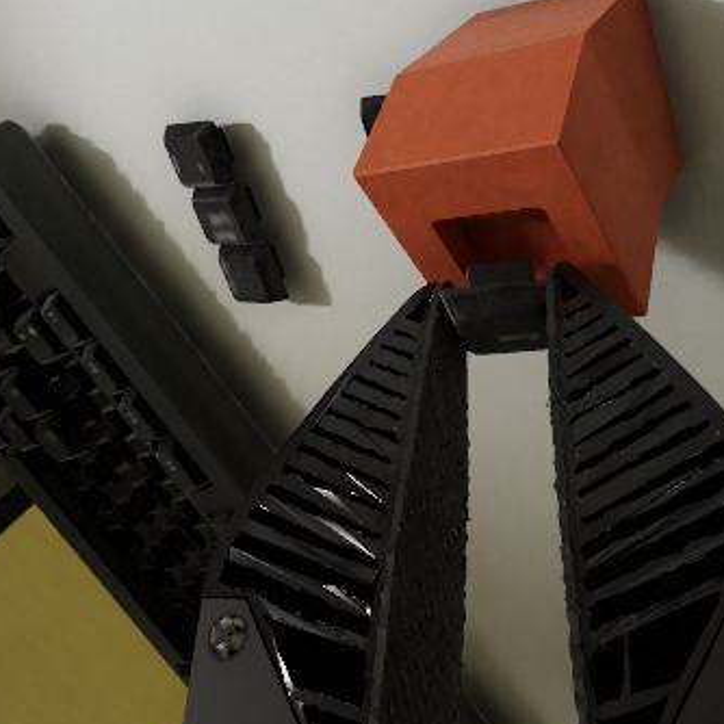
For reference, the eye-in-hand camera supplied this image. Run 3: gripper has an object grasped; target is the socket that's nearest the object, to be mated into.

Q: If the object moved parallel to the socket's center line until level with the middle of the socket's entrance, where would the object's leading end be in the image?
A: (508,257)
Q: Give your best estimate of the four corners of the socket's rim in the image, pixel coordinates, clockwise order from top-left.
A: (428,221), (542,206), (588,289), (478,298)
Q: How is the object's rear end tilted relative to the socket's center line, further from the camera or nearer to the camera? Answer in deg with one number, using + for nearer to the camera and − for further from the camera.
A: -10.4
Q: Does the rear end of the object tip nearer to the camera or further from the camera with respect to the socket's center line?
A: Further
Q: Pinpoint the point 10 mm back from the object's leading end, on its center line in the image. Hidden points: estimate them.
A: (506,335)
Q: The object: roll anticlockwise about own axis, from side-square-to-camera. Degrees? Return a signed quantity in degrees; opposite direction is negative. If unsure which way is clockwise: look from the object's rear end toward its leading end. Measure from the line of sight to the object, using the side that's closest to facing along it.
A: 6.3
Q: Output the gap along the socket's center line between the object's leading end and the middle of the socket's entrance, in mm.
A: 4 mm
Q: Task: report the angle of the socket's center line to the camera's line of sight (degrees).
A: 52.0°
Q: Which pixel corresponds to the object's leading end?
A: (503,276)
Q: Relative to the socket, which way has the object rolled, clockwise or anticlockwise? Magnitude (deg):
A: Clockwise, 16.7°
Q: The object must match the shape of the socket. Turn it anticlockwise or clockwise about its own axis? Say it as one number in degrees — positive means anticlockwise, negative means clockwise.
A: 16.7
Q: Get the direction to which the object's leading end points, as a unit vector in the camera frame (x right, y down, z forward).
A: [-0.01, -0.85, 0.53]
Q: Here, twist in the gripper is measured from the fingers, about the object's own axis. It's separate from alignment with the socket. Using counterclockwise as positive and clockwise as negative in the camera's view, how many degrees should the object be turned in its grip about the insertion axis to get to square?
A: +9.1°
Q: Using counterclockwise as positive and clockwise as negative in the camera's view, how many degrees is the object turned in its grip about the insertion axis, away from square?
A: -9.1°
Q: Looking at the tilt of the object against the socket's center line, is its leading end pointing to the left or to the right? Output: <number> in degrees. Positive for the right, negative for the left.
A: -16.5
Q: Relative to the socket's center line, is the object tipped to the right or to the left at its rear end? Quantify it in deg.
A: Right, 16.5°
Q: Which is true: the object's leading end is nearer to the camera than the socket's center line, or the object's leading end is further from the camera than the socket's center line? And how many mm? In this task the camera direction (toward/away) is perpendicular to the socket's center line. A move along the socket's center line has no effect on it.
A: 0 mm
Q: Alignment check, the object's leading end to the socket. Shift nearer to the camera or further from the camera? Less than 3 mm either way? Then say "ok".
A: ok
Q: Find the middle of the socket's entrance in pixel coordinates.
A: (508,255)
